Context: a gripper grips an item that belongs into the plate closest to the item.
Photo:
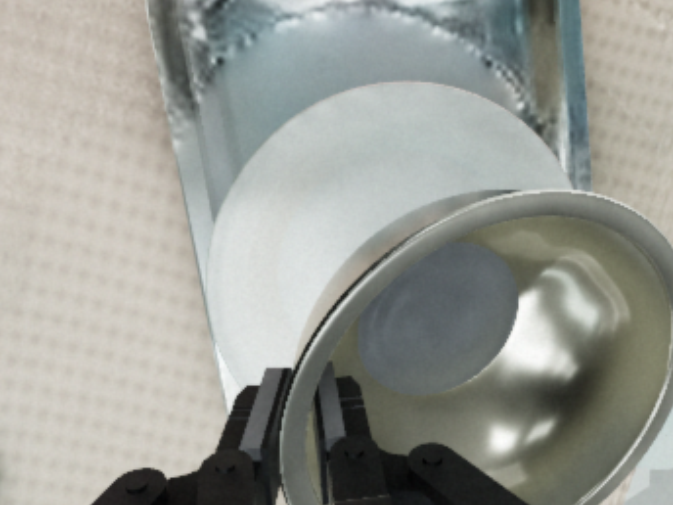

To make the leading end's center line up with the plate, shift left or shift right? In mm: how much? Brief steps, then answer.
Leading end at (440, 320), plate at (412, 283)
Gap along the axis ≈ 81.3 mm
Pushed straight in, it lands at (398, 270)
Its miss has a component of 13.6 px left
Scale that way ≈ 2.08 px/mm
Offset = 13.6 / 2.08 = 6.5 mm
=> Right, 6.5 mm
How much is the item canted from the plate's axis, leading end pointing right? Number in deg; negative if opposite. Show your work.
Leading end at (440, 320)
50 mm back along its center line: (504, 401)
If it were straight, that would be at (481, 370)
The difference has a component of 25.8 px right
At about 3.23 px/mm, that's 25.8 / 3.23 = 8.0 mm
Its tail end leans asin(8.0 / 50) = 9° that way, so its leading end points left
=> -9
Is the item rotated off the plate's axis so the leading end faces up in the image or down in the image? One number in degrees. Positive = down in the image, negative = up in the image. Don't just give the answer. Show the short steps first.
Leading end at (440, 320)
50 mm back along its center line: (504, 401)
If it were straight, that would be at (481, 370)
The difference has a component of 36.9 px down in the image
At about 3.17 px/mm, that's 36.9 / 3.17 = 11.6 mm
Its tail end leans asin(11.6 / 50) = 13° that way, so its leading end points up in the image
=> -13
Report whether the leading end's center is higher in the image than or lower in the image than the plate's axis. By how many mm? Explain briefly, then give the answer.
Leading end at (440, 320), plate at (412, 283)
Gap along the axis ≈ 81.3 mm
Pushed straight in, it lands at (398, 270)
Its miss has a component of 13.8 px up in the image
Scale that way ≈ 2.06 px/mm
Offset = 13.8 / 2.06 = 6.7 mm
=> Higher, 6.7 mm
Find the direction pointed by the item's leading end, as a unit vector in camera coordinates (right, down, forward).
[-0.40, -0.42, 0.81]
